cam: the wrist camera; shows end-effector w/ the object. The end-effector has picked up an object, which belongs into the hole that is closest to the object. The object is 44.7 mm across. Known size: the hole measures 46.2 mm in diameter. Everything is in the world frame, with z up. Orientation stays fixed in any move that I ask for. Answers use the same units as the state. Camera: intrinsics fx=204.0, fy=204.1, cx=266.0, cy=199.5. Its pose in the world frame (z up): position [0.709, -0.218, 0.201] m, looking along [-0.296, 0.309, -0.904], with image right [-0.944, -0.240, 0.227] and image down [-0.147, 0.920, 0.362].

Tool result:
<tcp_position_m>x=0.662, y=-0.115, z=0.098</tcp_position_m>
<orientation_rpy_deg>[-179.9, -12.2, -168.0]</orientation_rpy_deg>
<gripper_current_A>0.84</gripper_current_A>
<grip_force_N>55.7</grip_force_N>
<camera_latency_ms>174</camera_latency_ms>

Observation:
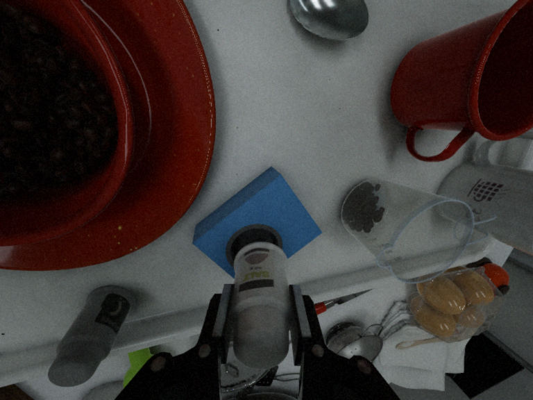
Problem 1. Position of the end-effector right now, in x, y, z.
x=0.662, y=-0.115, z=0.098
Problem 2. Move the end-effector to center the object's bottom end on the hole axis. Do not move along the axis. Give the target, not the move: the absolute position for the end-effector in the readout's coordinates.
x=0.661, y=-0.111, z=0.098
